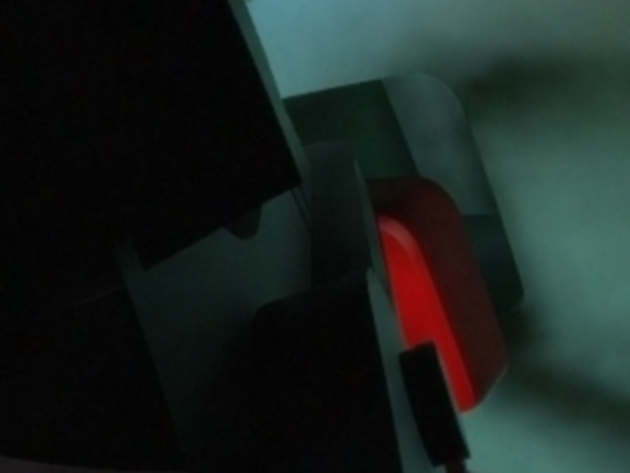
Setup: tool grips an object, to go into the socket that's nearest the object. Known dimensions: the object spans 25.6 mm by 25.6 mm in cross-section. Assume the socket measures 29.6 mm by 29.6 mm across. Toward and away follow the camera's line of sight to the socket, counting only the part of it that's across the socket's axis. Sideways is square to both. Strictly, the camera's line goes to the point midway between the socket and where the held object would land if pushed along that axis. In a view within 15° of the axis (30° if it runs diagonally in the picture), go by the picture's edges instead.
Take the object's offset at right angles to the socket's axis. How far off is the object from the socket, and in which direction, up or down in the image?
6.5 mm down
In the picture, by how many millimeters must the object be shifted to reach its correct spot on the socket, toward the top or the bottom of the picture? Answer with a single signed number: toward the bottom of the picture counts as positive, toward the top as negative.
-6.5 mm
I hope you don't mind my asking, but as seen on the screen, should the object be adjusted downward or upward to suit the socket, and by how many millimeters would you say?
Upward, 6.5 mm
